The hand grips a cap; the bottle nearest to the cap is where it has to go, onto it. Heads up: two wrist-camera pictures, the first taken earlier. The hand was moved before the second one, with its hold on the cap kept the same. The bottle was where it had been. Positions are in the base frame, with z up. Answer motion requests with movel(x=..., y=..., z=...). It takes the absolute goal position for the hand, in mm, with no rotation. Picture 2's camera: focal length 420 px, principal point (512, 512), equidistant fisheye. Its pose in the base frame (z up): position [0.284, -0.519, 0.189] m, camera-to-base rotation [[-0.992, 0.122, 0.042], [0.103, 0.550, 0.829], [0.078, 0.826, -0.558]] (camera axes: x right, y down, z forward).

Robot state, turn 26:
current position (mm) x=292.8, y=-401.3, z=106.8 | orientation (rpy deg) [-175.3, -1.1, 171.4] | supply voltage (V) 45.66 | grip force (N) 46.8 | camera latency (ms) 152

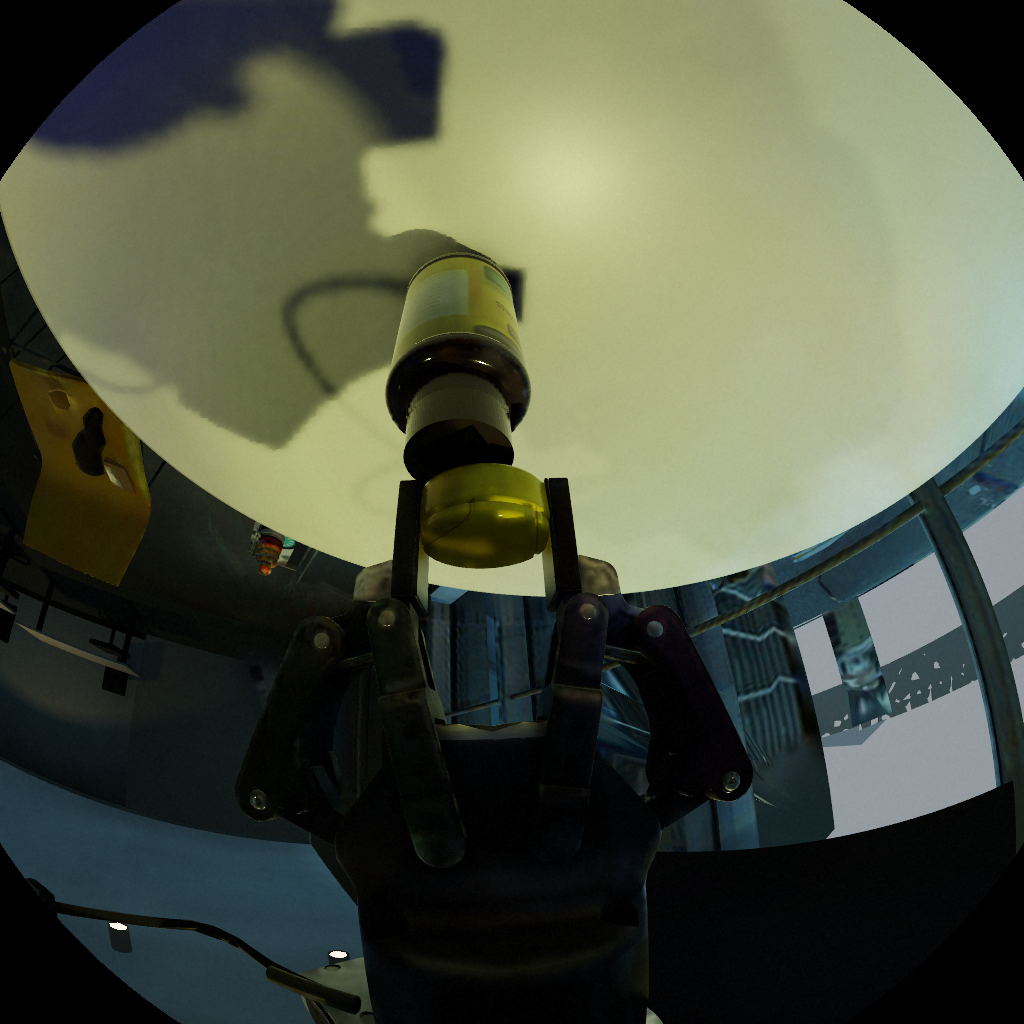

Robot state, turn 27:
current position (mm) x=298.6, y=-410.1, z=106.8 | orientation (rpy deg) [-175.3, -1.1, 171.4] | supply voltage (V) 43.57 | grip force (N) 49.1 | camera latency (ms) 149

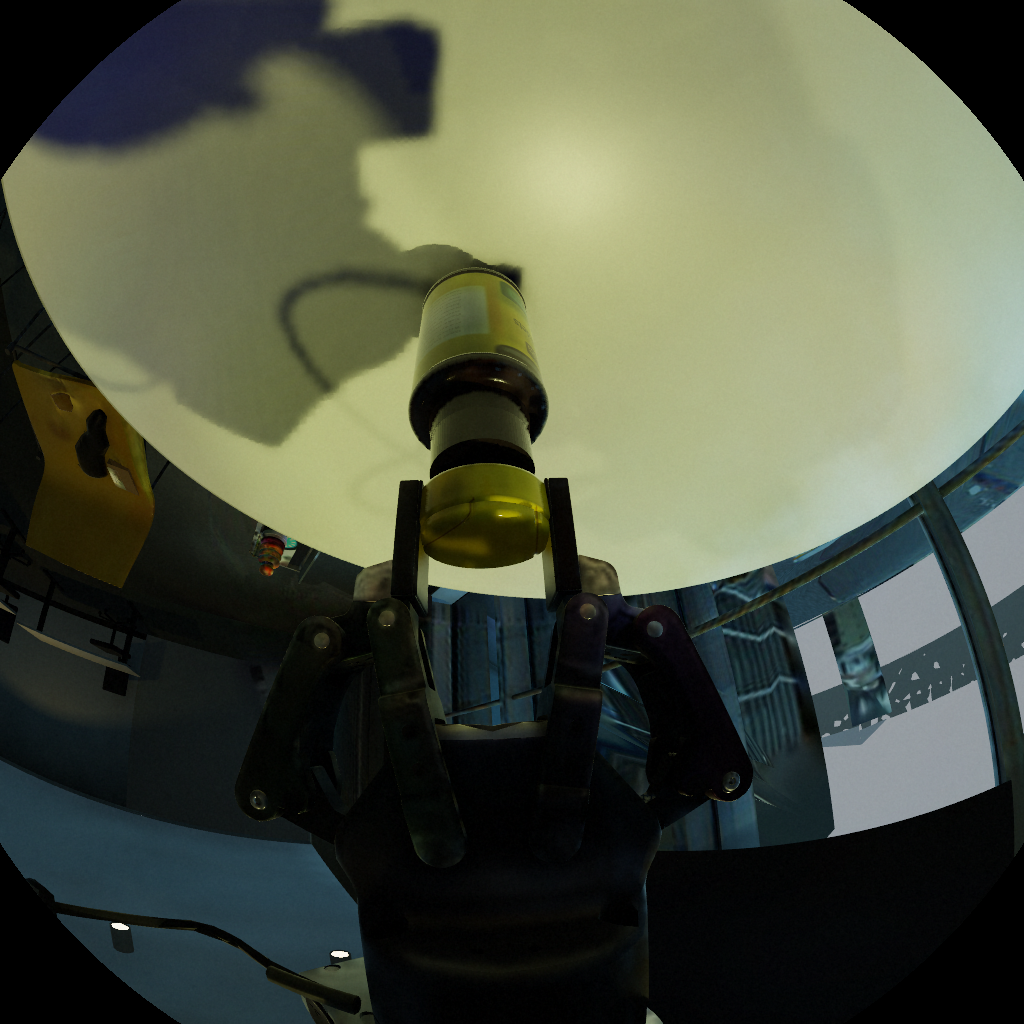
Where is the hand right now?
x=298.6, y=-410.1, z=106.8

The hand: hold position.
movel(x=298.6, y=-410.1, z=106.8)

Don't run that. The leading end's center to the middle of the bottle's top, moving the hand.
movel(x=297.8, y=-416.3, z=101.9)
